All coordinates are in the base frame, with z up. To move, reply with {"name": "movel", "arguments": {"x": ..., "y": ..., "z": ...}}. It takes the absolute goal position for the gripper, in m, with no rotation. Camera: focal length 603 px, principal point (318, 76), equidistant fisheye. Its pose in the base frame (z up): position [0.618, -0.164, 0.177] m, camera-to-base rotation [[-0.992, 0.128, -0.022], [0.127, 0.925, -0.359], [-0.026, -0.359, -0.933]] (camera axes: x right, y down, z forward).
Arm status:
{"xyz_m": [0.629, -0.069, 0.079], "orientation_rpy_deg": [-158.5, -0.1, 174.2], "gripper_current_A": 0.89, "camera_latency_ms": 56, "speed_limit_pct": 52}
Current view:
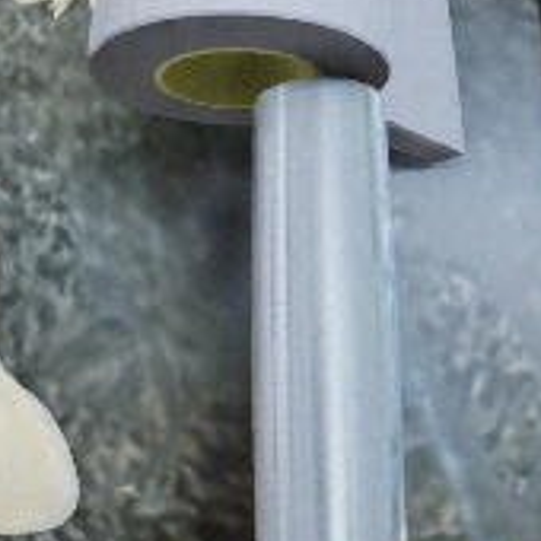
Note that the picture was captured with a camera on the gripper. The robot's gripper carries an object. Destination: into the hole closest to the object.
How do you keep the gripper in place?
{"name": "movel", "arguments": {"x": 0.629, "y": -0.069, "z": 0.079}}
